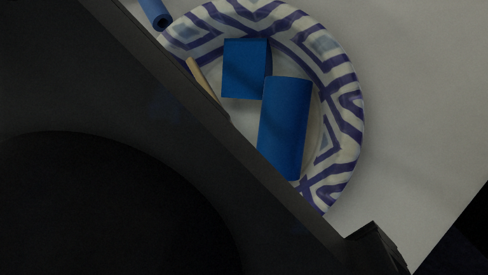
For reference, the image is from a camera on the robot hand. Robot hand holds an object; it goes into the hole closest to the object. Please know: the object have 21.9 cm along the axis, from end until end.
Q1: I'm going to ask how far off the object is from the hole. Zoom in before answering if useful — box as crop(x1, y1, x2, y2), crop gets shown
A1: crop(140, 0, 240, 100)
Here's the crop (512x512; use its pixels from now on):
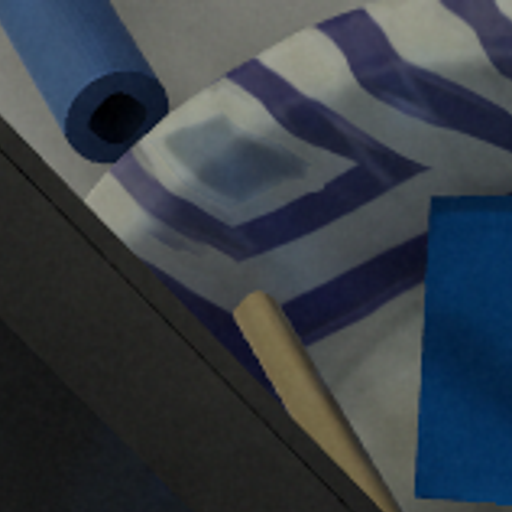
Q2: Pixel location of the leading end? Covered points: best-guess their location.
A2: (255, 308)
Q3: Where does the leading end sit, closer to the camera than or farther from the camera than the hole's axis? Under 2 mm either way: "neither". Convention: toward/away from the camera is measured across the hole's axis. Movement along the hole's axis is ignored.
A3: neither
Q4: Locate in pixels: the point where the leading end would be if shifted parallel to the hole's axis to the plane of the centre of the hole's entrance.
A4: (132, 106)
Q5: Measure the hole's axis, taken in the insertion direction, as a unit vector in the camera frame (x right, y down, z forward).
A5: [-0.49, -0.78, 0.38]
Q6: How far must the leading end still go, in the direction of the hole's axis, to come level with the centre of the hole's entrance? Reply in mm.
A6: 40 mm
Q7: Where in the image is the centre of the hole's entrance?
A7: (118, 118)
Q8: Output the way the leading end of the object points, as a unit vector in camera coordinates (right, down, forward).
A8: [-0.47, -0.76, 0.45]
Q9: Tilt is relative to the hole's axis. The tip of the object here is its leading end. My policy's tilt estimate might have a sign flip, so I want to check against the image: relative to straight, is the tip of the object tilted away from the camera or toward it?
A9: The tip is tilted away from the camera.
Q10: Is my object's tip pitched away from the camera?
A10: Yes.
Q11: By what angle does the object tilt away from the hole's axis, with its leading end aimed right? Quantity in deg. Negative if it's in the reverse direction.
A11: 1
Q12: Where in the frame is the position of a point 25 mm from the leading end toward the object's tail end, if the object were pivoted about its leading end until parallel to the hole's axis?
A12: (342, 452)
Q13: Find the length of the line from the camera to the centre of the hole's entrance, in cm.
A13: 23.2 cm
